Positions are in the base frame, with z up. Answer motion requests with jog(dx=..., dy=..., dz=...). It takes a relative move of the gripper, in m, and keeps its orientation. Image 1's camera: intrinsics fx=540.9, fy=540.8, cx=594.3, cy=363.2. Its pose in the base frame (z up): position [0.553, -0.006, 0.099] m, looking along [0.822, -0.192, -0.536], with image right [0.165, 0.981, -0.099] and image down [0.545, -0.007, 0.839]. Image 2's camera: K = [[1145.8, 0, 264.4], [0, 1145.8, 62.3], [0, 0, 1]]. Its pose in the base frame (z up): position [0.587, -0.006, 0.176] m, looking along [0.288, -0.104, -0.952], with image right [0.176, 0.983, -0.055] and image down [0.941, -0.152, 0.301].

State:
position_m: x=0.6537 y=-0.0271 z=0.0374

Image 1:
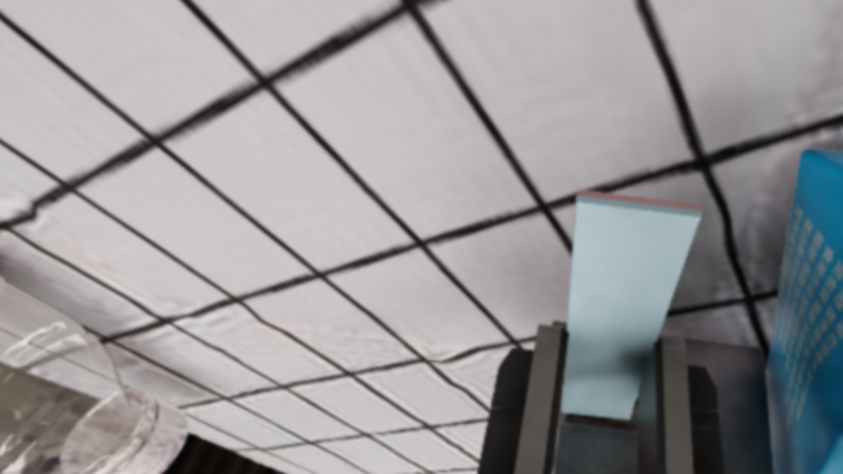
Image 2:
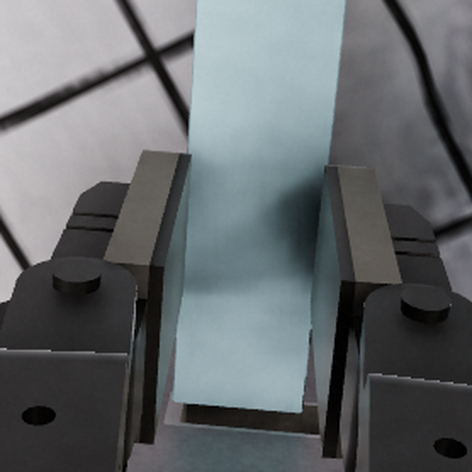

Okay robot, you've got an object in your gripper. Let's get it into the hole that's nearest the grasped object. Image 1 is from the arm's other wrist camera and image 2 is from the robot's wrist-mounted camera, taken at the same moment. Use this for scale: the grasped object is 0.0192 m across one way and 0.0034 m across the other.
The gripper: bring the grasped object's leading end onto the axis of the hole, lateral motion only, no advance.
jog(dx=0.0008, dy=0.0033, dz=0.0001)
